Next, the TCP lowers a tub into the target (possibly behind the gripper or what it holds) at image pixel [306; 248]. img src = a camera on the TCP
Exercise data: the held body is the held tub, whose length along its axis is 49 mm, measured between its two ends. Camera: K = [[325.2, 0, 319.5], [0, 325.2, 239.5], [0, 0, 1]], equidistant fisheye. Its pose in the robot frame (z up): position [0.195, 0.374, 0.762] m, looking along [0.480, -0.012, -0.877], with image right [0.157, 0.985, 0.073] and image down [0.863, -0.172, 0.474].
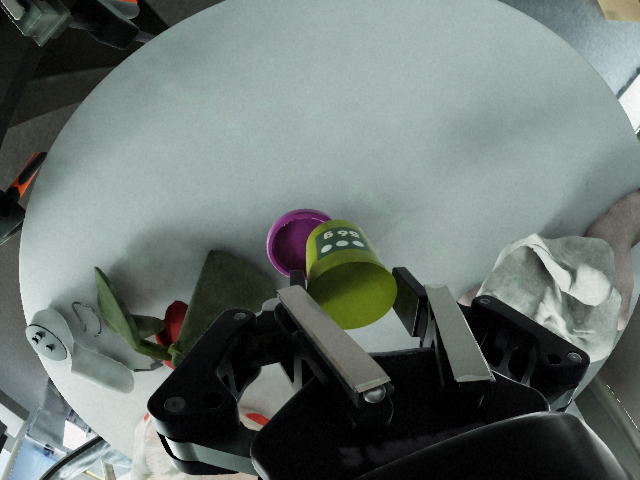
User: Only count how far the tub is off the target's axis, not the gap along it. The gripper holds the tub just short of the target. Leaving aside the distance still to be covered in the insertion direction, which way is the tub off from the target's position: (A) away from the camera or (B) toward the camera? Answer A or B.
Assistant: B

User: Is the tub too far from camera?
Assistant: No

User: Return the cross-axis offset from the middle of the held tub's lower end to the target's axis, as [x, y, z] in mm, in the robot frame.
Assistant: [1.5, -19.0, 0.0]

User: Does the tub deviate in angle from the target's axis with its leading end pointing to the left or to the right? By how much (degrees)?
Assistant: left, 0.2°

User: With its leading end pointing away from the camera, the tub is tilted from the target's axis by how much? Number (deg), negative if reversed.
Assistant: -4.7

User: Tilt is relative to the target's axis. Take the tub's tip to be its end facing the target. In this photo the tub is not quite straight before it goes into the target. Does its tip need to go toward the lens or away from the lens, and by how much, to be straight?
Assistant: Away from the lens, 4.7°

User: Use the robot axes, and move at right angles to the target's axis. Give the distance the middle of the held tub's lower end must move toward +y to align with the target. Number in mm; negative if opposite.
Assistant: -19.0

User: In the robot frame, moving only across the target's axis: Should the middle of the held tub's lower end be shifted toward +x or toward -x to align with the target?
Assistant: +x

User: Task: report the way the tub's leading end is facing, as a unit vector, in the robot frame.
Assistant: [-0.08, 0.00, -1.00]
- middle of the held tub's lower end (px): x=336, y=244
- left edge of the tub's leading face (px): x=306, y=248
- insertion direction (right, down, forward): [-0.07, -0.47, 0.88]
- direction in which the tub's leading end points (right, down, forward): [-0.09, -0.54, 0.83]
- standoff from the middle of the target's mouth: 3.7 mm
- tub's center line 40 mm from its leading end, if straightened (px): x=345, y=282
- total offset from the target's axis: 19.1 mm
